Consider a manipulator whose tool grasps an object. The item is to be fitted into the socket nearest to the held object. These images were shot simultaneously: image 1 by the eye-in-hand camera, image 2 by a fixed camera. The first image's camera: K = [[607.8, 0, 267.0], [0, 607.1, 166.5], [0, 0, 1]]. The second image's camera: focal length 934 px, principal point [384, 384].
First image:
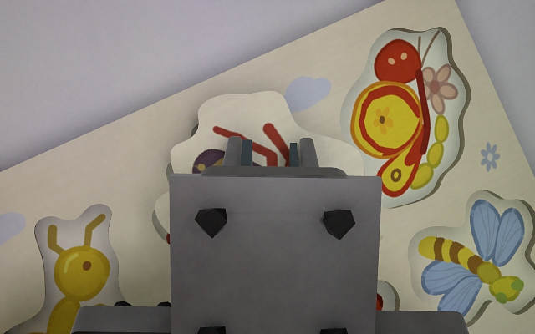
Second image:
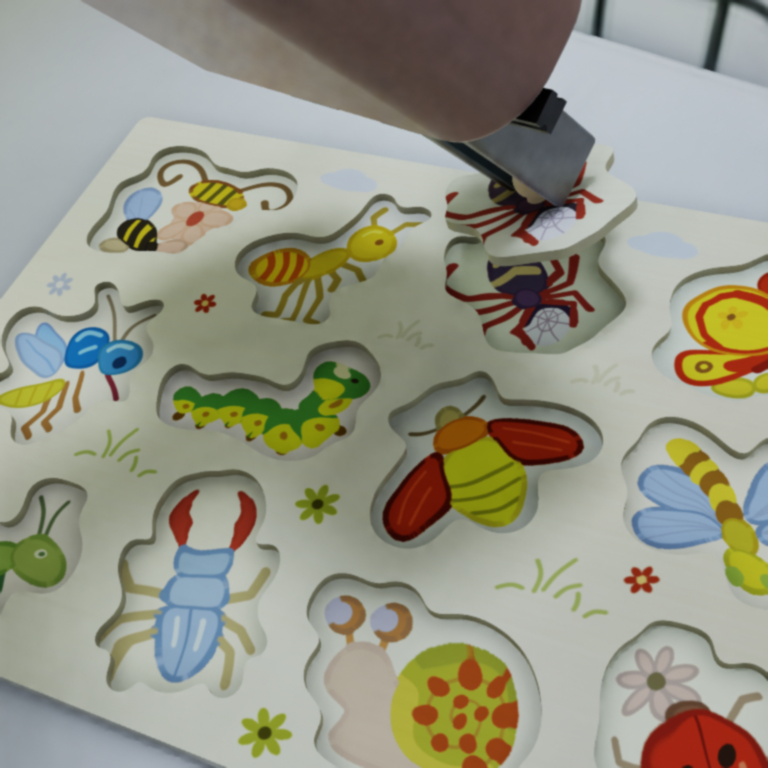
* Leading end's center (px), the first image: [261, 192]
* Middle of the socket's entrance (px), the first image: [246, 203]
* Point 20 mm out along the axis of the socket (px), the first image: [260, 205]
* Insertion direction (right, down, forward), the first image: [-0.28, 0.03, 0.96]
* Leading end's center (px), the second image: [535, 203]
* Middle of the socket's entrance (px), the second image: [531, 279]
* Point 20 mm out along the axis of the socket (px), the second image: [531, 236]
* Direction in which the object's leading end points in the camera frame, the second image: [0.29, 0.72, 0.63]
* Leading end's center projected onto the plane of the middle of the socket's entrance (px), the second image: [534, 268]
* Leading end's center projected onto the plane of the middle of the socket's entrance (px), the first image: [239, 192]
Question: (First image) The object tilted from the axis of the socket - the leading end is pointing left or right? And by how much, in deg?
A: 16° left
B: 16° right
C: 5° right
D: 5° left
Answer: B
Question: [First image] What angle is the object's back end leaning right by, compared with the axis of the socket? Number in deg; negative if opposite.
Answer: -16
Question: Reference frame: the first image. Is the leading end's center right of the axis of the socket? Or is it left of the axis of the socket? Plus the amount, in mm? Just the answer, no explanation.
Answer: Left, 2.4 mm
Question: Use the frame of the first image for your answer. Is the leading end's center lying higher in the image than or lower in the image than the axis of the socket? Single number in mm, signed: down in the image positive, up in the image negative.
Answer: -4.1
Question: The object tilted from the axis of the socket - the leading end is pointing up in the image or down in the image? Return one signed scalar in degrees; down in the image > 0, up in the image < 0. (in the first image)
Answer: 0
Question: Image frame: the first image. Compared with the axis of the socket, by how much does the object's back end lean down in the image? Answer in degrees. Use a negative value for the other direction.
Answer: 0
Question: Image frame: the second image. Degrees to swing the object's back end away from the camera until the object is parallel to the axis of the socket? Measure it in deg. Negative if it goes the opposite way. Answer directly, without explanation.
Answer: -11
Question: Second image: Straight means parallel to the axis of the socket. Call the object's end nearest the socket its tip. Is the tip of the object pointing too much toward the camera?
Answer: Yes
